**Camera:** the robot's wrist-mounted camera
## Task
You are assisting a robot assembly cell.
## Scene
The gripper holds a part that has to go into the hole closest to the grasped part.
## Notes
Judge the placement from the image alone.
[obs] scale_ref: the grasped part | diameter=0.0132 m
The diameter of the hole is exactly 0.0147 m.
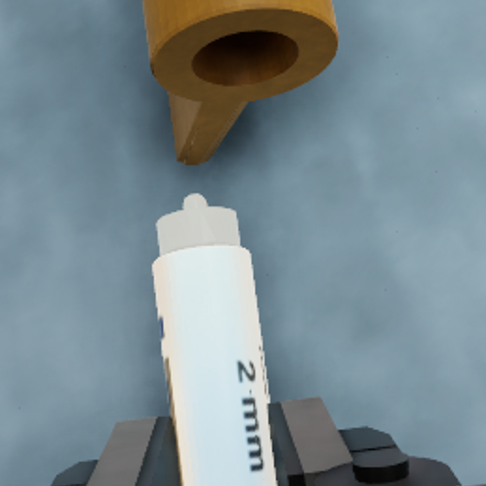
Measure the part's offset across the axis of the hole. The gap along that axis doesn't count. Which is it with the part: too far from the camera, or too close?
Too far from the camera, 4.3 mm.

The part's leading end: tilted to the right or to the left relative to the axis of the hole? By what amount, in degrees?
right, 1°

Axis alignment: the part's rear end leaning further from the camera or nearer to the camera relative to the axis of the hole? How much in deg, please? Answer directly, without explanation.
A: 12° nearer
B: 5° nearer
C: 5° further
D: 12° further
C

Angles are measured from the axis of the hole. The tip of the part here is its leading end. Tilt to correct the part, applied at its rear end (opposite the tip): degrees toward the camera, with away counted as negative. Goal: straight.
5°

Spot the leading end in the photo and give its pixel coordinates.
(193, 193)

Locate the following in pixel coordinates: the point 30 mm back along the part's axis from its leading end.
(220, 413)

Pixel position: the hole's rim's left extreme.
(191, 67)

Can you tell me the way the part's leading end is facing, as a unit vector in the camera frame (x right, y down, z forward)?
[-0.12, -0.98, 0.18]

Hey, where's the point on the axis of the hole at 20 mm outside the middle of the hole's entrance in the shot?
(266, 196)

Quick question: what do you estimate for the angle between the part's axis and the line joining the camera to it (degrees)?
73°

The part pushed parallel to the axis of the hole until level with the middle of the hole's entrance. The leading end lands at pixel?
(178, 84)

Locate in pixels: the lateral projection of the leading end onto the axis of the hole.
(262, 170)
